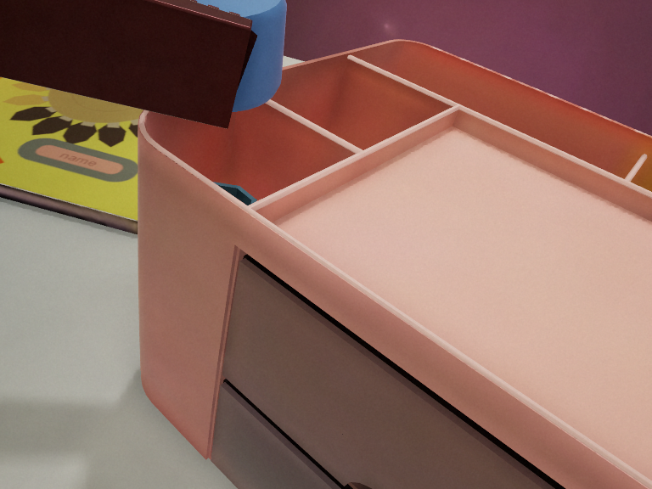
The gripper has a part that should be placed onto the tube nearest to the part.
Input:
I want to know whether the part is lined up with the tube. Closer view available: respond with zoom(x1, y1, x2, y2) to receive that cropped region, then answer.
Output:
zoom(80, 0, 420, 340)
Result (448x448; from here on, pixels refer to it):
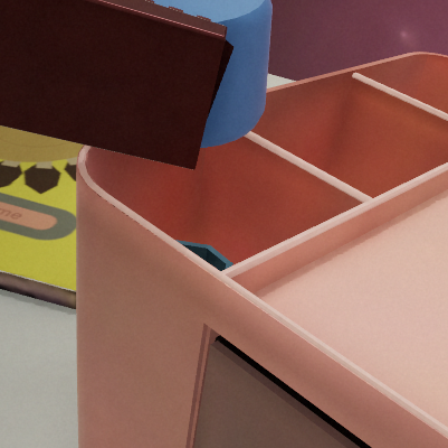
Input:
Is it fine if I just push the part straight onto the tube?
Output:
Not yet. Swing the part's top 7.5° to the right and 6.8° further from the camera, pivoting on its lower end. Then guide it straight on.
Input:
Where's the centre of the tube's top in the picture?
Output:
(184,266)
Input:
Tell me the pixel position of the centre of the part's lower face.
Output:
(192,111)
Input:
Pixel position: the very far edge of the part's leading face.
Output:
(194,78)
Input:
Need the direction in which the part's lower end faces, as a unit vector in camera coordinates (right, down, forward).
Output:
[-0.07, 0.69, 0.72]
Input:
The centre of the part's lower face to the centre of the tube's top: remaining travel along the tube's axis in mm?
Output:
33 mm
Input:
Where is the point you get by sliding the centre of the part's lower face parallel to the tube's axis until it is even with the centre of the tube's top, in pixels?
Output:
(182,264)
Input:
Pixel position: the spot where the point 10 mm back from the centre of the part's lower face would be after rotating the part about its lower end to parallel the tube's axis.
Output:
(196,55)
